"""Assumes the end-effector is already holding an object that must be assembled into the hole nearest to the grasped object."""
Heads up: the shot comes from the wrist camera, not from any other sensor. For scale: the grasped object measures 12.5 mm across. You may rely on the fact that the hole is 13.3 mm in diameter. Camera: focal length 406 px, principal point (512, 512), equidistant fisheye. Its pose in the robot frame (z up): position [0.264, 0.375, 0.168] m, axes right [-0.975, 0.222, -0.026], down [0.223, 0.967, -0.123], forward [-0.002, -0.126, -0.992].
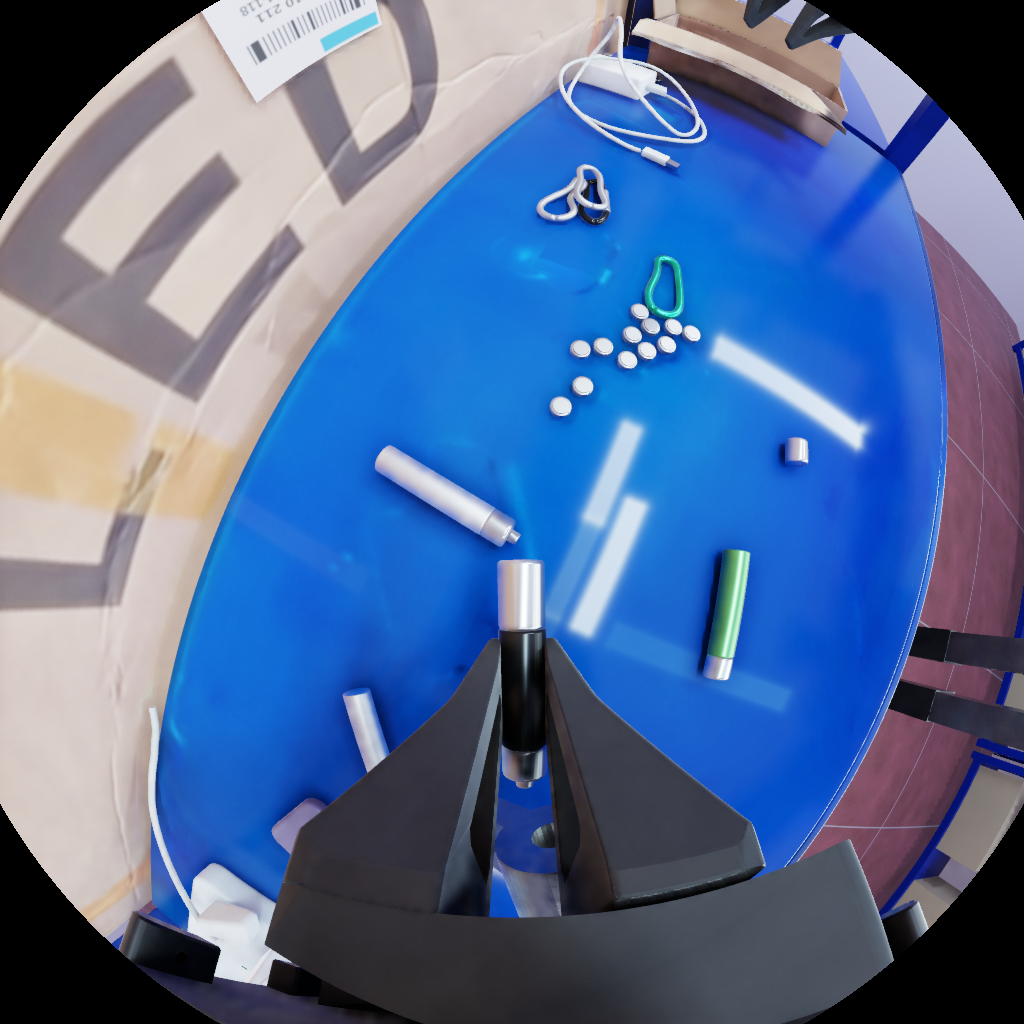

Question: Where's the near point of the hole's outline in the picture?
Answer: (556, 847)

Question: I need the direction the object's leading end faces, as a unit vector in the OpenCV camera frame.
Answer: [0.02, 0.99, -0.14]

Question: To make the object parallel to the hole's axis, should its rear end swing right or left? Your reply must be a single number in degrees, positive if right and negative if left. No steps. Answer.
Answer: -11.7

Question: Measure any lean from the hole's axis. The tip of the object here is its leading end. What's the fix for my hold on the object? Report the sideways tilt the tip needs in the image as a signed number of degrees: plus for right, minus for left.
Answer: 11.7°

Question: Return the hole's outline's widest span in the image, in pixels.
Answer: 44

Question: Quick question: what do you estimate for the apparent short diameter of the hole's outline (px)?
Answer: 25

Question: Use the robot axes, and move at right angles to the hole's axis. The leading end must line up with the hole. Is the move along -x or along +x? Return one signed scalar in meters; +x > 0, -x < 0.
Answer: -0.0040

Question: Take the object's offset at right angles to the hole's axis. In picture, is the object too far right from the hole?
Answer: No

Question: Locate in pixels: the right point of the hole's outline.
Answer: (574, 829)

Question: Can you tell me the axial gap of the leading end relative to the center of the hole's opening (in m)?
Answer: 0.0221

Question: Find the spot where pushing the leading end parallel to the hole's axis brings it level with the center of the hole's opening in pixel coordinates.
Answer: (540, 840)

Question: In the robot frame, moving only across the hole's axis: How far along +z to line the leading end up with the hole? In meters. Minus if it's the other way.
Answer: -0.0015

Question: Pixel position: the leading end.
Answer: (524, 785)

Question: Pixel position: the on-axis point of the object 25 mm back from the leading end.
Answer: (523, 707)

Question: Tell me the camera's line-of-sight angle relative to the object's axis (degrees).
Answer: 59.7

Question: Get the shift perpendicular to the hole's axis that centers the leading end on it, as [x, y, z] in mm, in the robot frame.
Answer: [-4.0, 0.0, -1.5]

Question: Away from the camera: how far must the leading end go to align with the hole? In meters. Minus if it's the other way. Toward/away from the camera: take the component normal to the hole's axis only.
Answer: +0.0011

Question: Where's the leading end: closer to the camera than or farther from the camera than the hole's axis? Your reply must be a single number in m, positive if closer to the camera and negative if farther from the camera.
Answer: +0.0011

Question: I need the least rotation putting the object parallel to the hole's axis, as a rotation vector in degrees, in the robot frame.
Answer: [-1, 0, 12]

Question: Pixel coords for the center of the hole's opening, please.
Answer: (552, 834)
